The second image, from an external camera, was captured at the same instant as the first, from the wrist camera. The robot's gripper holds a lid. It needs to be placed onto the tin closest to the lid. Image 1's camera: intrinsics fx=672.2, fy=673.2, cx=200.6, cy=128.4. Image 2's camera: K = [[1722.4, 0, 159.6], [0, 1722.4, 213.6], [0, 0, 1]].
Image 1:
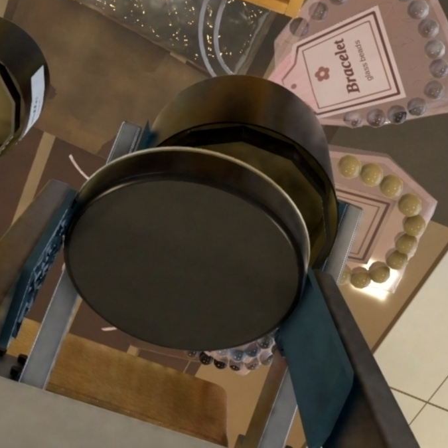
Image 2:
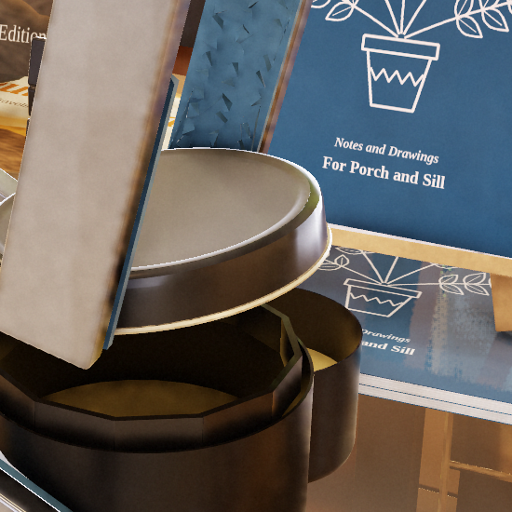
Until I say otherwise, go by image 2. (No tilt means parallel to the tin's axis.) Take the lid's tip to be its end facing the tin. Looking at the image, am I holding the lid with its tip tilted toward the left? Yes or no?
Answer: No

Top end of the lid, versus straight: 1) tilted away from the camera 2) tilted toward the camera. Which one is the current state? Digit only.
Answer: 1

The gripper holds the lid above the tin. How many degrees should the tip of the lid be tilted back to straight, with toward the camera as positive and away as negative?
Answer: -3°

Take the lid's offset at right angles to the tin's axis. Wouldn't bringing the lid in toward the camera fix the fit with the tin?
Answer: Yes

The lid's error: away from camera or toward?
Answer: Away from the camera.

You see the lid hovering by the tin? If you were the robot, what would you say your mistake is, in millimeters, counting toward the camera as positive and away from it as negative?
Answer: -11 mm

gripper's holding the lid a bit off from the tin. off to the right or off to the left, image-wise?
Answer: to the right

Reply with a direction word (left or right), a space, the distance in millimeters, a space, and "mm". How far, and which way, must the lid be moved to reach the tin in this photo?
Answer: left 2 mm

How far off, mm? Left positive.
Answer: -2 mm
